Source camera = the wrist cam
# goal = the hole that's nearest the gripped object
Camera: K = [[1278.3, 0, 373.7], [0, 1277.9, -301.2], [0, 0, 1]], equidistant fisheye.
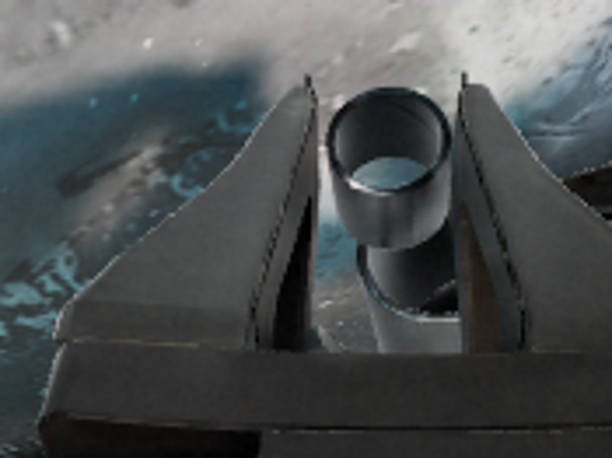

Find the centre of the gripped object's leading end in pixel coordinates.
(391,201)

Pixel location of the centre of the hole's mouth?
(440,248)

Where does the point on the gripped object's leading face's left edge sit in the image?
(335,208)

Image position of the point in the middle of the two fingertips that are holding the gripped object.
(385,115)

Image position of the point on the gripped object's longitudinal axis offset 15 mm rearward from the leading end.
(389,163)

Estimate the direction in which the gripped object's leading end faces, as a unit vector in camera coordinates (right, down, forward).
[0.04, 0.72, 0.69]

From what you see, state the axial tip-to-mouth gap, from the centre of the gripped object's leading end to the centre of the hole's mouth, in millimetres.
2

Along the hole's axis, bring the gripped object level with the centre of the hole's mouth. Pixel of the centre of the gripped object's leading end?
(392,206)

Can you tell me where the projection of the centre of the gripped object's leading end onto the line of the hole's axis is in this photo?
(440,243)

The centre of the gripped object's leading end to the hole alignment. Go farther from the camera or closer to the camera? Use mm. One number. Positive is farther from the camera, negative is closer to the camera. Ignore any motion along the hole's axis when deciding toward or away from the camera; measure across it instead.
-10

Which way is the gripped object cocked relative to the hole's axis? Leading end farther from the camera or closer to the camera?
Farther

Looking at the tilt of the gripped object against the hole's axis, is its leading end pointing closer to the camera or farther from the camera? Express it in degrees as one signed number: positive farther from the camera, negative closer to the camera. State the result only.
8

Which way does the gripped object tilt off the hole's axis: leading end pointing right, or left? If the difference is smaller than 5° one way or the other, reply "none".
none

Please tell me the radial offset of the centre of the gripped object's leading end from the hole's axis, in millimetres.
12
